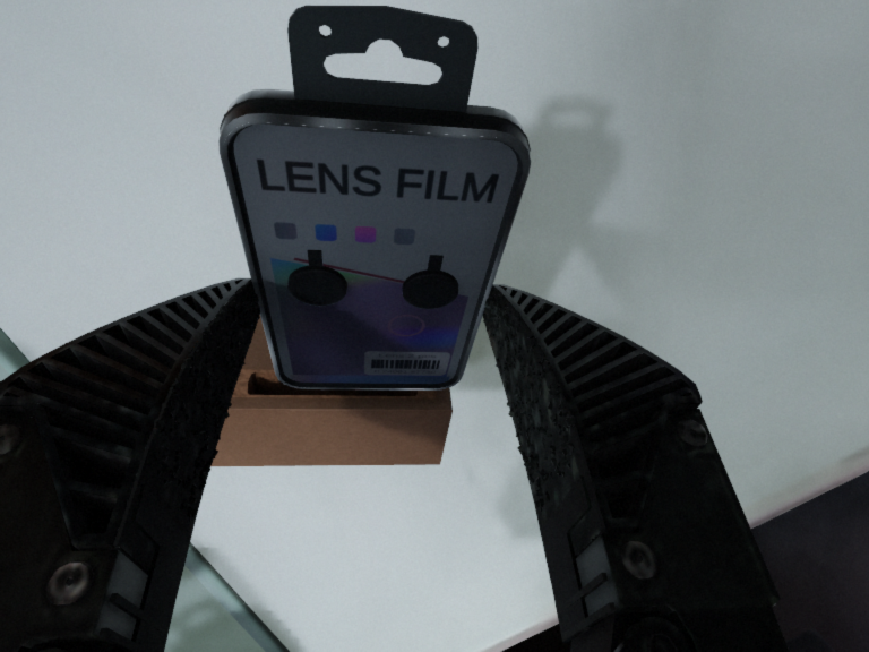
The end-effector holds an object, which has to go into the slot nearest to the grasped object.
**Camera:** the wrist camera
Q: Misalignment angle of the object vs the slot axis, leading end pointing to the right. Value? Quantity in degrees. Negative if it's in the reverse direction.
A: 1
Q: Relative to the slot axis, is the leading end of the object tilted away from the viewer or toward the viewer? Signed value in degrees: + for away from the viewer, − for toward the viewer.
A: 10
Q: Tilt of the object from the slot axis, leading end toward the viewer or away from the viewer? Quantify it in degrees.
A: away, 10°
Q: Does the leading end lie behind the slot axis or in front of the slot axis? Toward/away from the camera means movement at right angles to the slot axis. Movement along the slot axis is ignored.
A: in front
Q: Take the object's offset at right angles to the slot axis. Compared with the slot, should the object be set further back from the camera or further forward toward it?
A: Further back
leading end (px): (370, 379)
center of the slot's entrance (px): (334, 384)
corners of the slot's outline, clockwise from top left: (250, 372), (417, 374), (418, 396), (245, 394)
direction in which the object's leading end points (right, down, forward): [-0.12, 0.57, 0.81]
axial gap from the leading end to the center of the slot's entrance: 13 mm
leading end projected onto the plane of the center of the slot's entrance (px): (369, 405)
